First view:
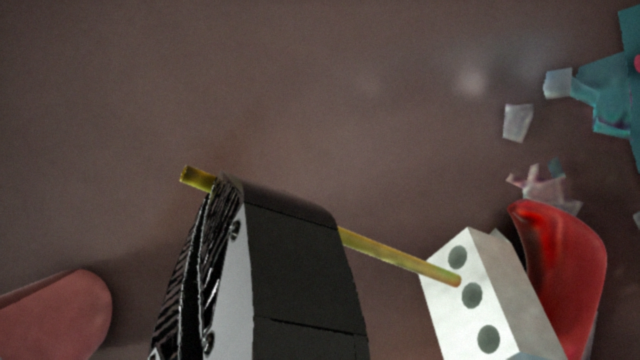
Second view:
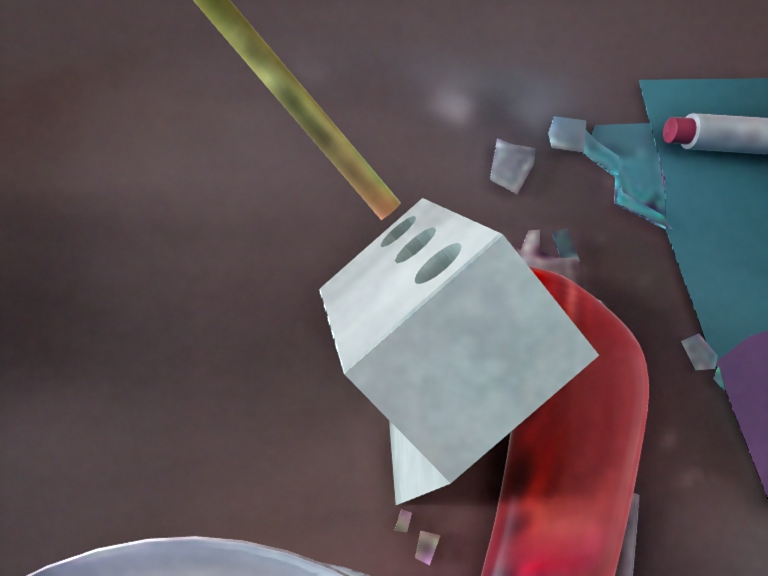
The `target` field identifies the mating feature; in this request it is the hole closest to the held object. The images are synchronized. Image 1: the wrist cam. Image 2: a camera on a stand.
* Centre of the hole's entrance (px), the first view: (471, 295)
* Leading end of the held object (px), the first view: (456, 281)
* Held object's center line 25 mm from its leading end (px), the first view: (413, 263)
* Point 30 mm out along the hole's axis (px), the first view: (421, 280)
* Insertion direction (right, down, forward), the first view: [0.84, 0.32, 0.45]
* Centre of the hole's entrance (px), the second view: (415, 245)
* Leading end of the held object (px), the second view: (390, 211)
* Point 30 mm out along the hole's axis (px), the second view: (325, 140)
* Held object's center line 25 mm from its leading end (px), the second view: (317, 123)
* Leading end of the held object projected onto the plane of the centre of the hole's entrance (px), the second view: (414, 238)
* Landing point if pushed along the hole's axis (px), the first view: (470, 285)
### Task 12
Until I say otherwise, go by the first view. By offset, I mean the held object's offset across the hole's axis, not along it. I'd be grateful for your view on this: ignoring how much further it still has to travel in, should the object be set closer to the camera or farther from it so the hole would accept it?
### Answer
closer
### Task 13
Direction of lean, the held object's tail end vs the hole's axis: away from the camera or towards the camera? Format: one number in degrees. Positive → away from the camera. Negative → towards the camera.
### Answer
2
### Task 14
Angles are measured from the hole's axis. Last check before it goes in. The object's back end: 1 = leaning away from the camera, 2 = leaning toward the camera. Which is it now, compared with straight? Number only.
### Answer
1
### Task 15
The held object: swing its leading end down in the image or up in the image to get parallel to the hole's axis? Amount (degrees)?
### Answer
3° up
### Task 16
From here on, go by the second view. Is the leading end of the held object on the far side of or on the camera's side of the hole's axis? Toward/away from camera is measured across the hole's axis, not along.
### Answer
Far side
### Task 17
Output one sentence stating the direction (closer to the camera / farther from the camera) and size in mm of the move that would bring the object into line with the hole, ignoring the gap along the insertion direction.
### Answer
Move it 5 mm closer to the camera.
